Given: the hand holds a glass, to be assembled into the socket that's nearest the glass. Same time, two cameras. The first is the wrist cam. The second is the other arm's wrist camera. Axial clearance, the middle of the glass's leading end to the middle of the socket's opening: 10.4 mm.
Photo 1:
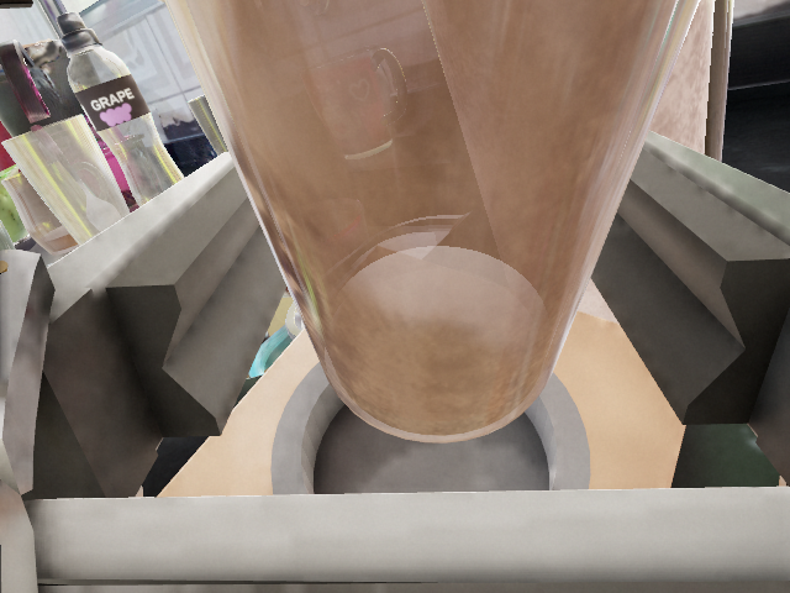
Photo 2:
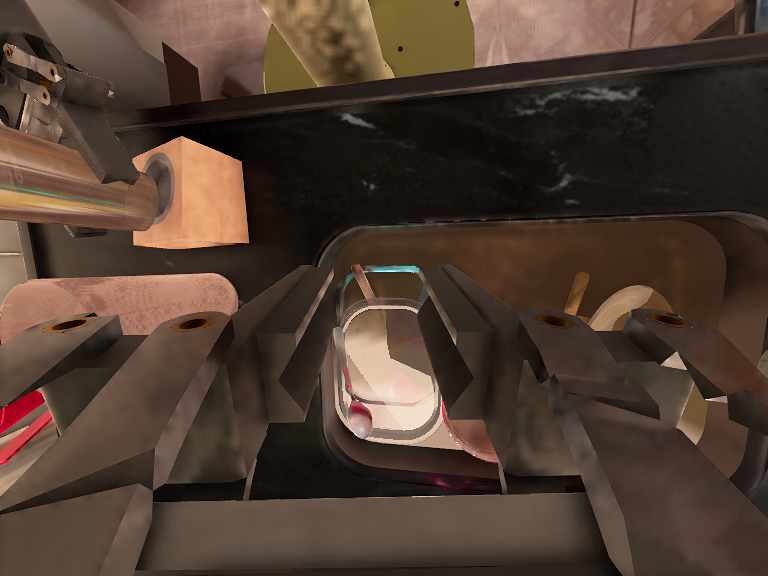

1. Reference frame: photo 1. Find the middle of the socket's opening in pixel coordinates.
[426, 437]
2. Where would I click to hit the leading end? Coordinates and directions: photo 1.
[436, 341]
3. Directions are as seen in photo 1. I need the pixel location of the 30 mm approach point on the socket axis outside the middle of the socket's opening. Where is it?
[417, 353]
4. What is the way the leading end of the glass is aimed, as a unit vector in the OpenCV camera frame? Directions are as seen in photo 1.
[0.07, 0.67, 0.74]
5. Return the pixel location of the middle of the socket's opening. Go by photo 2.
[155, 188]
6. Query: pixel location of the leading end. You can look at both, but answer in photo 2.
[146, 203]
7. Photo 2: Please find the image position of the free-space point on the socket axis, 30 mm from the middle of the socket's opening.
[115, 178]
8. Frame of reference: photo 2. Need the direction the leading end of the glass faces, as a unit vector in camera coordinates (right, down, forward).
[0.50, 0.00, 0.87]
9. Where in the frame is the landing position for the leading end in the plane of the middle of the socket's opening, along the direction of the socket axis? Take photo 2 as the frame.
[159, 206]
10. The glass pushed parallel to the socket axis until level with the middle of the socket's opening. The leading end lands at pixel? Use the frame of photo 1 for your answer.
[437, 368]
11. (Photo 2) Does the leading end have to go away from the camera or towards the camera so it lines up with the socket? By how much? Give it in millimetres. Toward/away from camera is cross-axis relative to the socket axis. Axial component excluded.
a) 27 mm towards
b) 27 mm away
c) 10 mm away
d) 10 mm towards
c
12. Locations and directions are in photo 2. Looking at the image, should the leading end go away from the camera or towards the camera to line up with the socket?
away
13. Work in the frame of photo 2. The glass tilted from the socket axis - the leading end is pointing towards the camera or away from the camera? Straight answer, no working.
towards
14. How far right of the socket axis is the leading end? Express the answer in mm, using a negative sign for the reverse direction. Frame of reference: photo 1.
4
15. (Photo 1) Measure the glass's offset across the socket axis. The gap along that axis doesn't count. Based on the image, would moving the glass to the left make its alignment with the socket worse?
No
